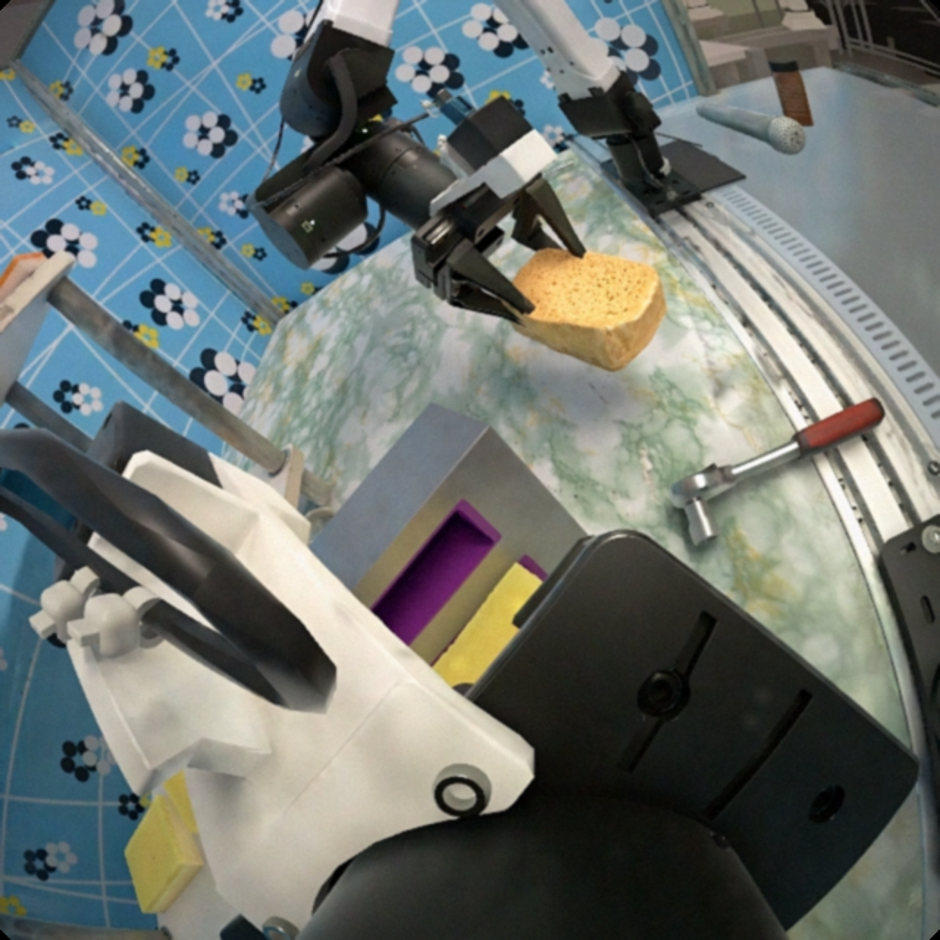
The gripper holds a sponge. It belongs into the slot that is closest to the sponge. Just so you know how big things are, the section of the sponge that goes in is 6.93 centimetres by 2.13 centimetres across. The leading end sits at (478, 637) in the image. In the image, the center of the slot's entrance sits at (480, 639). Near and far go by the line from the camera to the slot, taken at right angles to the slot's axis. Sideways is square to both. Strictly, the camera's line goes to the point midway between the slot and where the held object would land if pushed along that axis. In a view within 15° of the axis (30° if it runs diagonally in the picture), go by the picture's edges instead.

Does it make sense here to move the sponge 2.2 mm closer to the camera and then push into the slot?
Not yet. That move goes the wrong way. Swing the sponge's rear end 2.4° farther from the camera, pivoting on its leading end. Roll it 2.9° clockwise, as seen from its rear end. Move the sponge 2.2 mm farther from the camera. Then guide it straight in.
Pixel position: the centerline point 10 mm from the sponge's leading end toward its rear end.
(490, 651)
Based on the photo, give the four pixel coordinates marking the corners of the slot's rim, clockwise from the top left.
(520, 561), (548, 585), (443, 706), (407, 692)
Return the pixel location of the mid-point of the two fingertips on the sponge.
(545, 715)
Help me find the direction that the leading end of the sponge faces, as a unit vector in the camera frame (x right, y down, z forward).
[-0.44, -0.26, 0.86]
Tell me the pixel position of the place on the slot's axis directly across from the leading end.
(480, 640)
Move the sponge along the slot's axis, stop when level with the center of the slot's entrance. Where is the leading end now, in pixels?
(477, 637)
